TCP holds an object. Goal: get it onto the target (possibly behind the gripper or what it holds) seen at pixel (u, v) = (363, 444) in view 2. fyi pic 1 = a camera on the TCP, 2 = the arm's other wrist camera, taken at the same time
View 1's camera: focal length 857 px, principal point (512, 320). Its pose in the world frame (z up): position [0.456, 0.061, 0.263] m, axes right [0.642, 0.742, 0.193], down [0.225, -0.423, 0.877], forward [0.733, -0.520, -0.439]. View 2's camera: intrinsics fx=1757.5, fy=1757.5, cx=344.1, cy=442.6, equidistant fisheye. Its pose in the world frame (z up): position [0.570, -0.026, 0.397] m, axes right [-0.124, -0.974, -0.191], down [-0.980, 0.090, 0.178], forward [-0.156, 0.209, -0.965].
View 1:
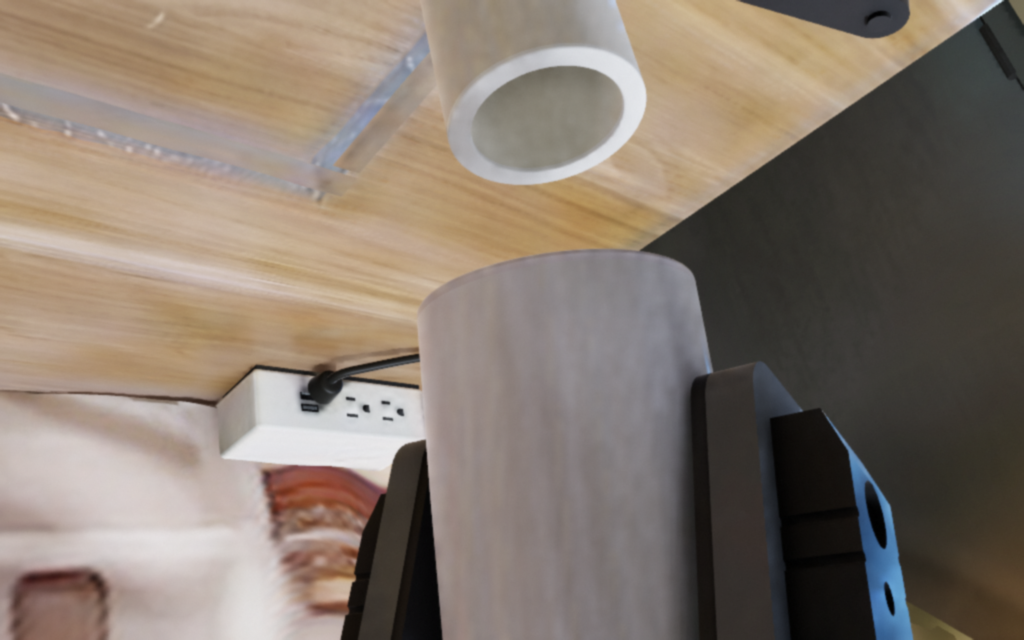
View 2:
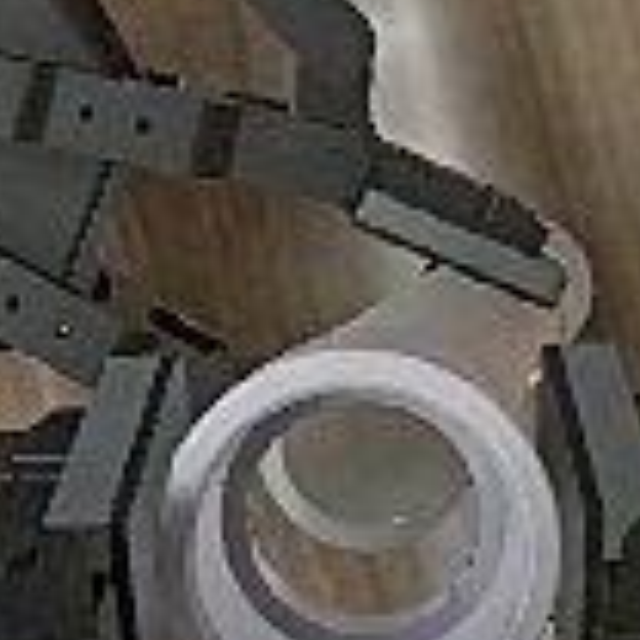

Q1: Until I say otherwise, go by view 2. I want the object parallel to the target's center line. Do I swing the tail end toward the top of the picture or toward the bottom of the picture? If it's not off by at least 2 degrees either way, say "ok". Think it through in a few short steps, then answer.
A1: Leading end at (369, 488)
30 mm back along its center line: (361, 529)
If it were straight, that would be at (310, 556)
The difference has a component of 27.3 px toward the top of the picture
At about 10.81 px/mm, that's 27.3 / 10.81 = 2.5 mm
Its tail end leans asin(2.5 / 30) = 5° that way, so its leading end points toward the bottom of the picture
Answer: down
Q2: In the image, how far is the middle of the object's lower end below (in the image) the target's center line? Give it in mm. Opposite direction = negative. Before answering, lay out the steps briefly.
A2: Leading end at (369, 488), target at (363, 444)
Gap along the axis ≈ 24.7 mm
Pushed straight on, it lands at (405, 446)
Its miss has a component of 1.3 px toward the bottom of the picture
Scale that way ≈ 8.17 px/mm
Offset = 1.3 / 8.17 = 0.2 mm
Answer: 0.2
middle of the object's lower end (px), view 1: (555, 301)
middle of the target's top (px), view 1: (548, 124)
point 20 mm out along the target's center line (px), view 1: (582, 251)
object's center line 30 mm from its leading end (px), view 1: (588, 554)
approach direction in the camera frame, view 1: [-0.19, -0.88, 0.44]
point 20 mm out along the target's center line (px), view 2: (331, 476)
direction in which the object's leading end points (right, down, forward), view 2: [0.04, -0.10, 0.99]
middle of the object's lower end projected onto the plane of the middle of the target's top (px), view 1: (515, 142)
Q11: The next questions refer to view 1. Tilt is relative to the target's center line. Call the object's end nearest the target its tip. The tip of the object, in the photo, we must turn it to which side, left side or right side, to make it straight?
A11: left
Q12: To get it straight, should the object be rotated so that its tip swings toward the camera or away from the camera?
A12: Away from the camera
